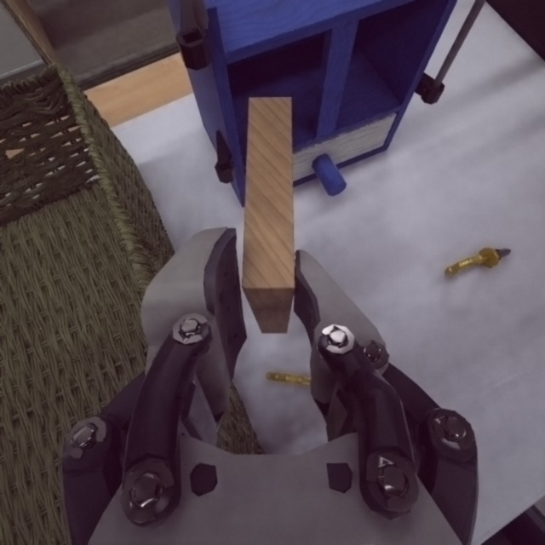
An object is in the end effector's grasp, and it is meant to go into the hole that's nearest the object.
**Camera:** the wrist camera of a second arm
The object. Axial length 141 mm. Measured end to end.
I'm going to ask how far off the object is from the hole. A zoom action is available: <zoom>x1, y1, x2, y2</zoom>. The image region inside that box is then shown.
<zoom>150, 0, 250, 100</zoom>
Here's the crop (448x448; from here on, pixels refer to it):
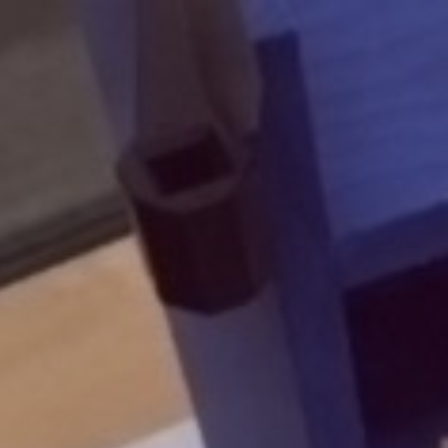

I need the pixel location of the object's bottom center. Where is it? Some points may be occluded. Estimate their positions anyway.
(241, 126)

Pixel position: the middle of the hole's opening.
(185, 159)

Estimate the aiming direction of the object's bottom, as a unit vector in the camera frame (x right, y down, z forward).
[0.03, 0.20, 0.98]

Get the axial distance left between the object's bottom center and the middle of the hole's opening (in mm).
2.4 mm

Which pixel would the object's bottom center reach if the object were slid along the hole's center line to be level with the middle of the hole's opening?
(246, 150)

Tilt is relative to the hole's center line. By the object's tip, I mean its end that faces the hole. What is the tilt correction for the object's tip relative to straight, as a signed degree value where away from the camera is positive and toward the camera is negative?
-7°
